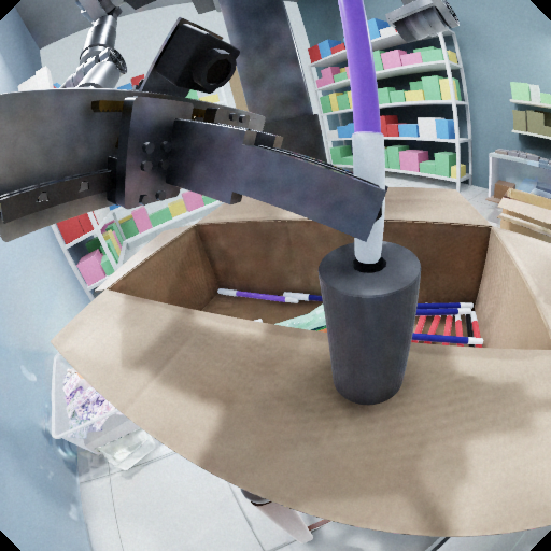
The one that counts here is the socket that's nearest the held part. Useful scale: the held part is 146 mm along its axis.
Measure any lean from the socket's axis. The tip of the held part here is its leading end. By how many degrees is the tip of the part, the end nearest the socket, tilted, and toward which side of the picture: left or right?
6.0° to the left
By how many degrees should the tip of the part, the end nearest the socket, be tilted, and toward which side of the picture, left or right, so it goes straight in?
6.0° to the right
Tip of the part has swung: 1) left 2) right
1
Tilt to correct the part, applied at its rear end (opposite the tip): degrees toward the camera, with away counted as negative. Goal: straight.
10.3°
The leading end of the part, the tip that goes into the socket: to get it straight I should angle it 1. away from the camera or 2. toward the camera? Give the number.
1
